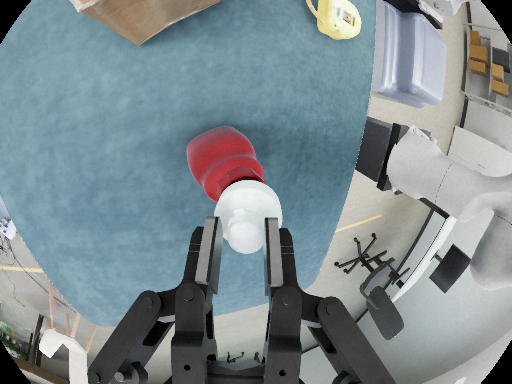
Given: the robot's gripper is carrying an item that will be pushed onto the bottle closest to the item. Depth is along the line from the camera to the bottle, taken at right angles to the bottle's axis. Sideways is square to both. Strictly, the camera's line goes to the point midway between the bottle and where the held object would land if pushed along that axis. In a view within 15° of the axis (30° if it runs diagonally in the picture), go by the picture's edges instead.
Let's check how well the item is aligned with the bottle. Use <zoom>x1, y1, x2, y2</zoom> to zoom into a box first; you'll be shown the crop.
<zoom>200, 160, 320, 280</zoom>
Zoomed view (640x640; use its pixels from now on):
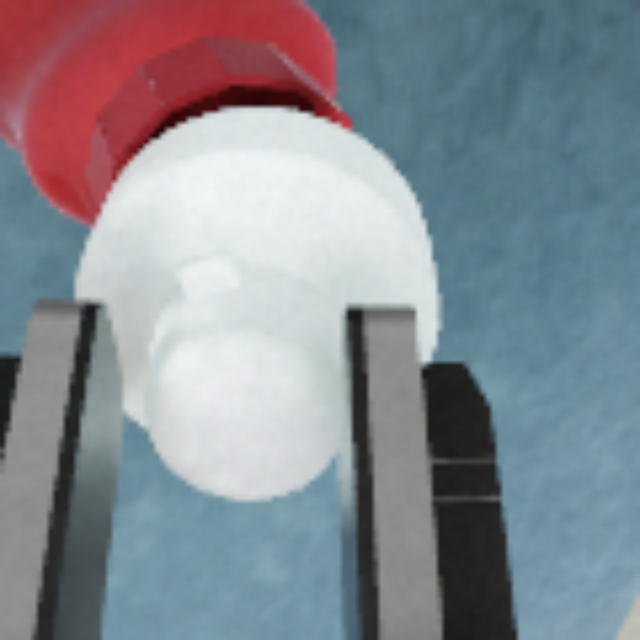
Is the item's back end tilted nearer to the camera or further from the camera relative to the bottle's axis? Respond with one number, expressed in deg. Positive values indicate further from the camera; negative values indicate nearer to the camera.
-17
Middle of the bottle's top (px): (238, 200)
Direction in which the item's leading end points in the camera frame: [0.02, -0.38, 0.92]
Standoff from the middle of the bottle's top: 11.6 mm
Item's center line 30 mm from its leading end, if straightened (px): (353, 419)
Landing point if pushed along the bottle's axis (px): (234, 216)
